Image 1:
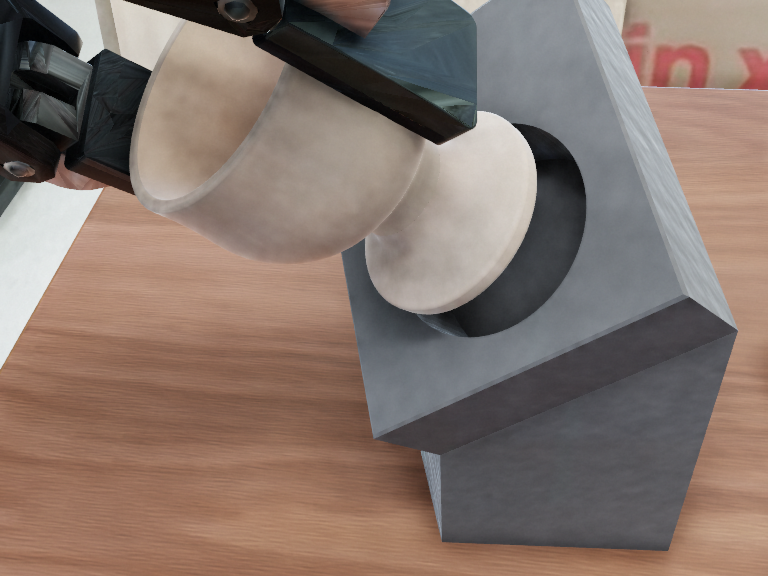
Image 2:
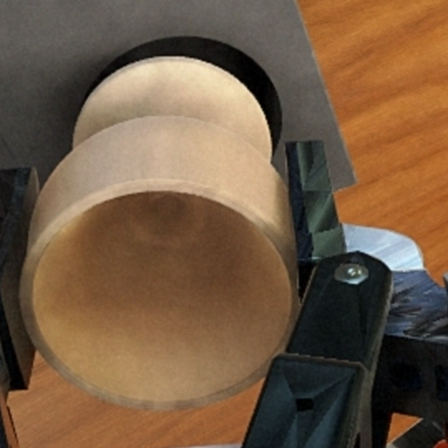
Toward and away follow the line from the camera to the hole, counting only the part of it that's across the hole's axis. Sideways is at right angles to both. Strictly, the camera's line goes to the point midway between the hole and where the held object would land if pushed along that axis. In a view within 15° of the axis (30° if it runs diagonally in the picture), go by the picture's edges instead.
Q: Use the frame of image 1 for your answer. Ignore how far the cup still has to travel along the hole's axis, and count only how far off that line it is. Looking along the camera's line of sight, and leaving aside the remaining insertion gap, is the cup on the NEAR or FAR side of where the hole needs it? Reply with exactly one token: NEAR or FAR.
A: FAR

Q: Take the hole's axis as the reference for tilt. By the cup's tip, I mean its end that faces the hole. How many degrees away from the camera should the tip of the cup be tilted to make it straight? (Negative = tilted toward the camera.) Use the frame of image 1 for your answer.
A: 8°

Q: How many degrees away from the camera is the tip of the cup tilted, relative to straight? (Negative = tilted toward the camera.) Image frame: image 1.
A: -8°

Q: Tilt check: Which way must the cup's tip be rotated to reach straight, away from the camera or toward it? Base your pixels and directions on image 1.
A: The tip must be rotated 8° away from the camera.
